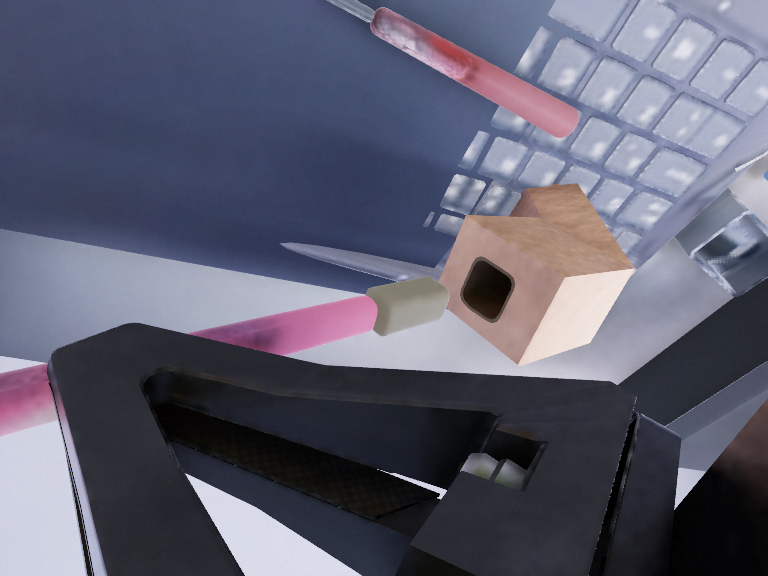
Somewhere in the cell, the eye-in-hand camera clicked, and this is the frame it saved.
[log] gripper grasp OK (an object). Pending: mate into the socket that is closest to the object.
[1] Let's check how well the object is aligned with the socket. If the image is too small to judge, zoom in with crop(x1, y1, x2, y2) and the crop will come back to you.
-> crop(320, 160, 590, 430)
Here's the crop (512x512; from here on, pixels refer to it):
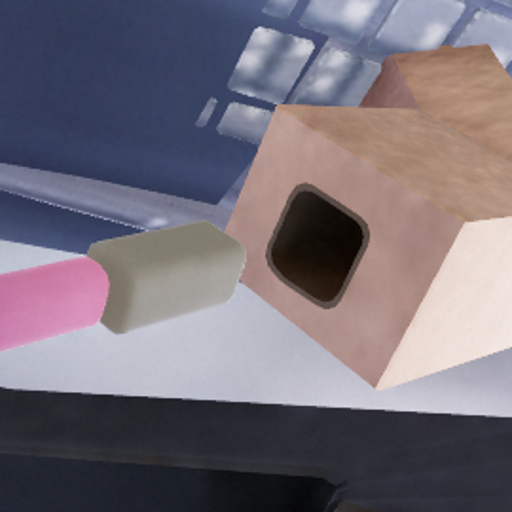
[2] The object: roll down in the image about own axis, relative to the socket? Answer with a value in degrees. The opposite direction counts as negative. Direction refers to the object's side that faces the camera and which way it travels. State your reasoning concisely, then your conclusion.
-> Across its leading end, its midline runs from x=207, y=290 to x=227, y=230
Matched to the socket, that would run from x=206, y=289 to x=228, y=231
So it's rolled about 1° up in the image
Answer: -1
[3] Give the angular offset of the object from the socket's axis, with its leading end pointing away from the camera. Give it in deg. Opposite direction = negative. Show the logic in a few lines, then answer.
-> If it were straight, the object would be seen about 42° from end-on
It's seen about 42° from end-on
Its back end leans 42 - 42 = 0°
Answer: 0
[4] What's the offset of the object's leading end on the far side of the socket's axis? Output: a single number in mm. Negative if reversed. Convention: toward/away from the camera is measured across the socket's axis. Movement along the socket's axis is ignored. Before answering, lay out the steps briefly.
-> Leading end at x=217, y=260, socket at x=314, y=246
Gap along the axis ≈ 28.4 mm
Pushed straight in, it lands at x=331, y=245
Its miss has a component of 16.3 px toward the camera
Scale that way ≈ 4.99 px/mm
Offset = 16.3 / 4.99 = 3.3 mm
Answer: -3.3
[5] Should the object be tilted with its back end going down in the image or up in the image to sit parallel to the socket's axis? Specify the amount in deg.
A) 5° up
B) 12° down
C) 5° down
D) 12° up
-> A
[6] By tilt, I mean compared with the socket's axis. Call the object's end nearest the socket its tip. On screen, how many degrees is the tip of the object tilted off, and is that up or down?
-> 5°, up
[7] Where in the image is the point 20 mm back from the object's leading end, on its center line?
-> x=117, y=286
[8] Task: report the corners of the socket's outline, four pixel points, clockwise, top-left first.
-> x=300, y=183, x=369, y=229, x=329, y=311, x=265, y=262
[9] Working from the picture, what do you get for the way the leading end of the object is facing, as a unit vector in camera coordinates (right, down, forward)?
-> [0.72, -0.16, 0.68]
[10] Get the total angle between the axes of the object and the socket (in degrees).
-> 5°
